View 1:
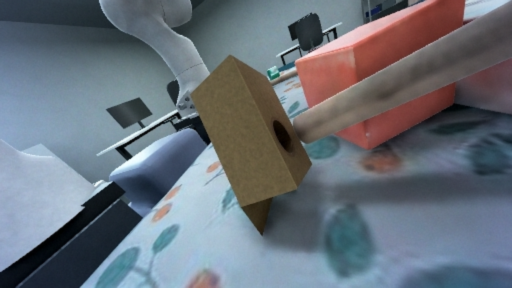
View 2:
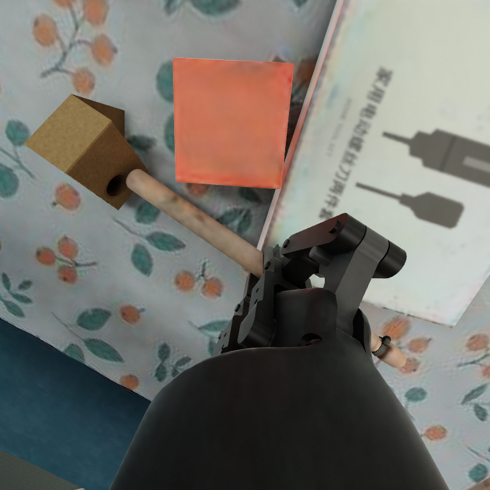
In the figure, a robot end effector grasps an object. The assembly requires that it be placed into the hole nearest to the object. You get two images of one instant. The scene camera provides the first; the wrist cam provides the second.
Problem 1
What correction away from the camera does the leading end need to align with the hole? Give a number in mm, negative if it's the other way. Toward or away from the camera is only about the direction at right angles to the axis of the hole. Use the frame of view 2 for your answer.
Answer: -2
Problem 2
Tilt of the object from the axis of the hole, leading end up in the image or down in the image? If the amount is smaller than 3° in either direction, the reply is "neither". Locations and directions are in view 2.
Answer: neither
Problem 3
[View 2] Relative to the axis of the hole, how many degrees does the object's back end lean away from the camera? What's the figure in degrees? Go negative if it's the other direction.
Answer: 1
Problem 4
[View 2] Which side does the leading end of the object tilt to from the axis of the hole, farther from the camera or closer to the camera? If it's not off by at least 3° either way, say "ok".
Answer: ok
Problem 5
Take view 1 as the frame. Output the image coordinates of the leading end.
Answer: (296, 133)
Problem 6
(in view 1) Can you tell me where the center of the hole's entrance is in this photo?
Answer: (283, 136)
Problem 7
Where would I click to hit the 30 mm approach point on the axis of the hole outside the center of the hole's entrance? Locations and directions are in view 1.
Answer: (345, 103)
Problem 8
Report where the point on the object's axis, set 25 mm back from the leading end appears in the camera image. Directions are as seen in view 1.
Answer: (342, 110)
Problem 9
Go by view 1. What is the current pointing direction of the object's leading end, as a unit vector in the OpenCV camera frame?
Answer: [-0.78, 0.40, 0.48]
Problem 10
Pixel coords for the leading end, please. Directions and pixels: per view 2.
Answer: (131, 176)
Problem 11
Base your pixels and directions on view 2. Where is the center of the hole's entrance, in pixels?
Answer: (116, 185)
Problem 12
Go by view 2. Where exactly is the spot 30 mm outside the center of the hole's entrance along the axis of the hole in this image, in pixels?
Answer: (148, 207)
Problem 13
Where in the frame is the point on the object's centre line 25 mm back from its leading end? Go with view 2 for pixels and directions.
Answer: (157, 194)
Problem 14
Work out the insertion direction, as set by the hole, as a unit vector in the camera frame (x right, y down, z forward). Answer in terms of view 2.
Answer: [-0.83, -0.55, 0.10]
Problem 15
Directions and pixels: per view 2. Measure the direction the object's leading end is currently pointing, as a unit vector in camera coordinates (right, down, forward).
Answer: [-0.82, -0.56, 0.07]
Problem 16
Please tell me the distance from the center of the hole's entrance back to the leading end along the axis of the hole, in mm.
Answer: 3
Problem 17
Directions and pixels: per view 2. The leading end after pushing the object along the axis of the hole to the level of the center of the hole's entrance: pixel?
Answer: (127, 173)
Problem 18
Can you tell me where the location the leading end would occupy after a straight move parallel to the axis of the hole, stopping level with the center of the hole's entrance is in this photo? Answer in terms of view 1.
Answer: (290, 135)
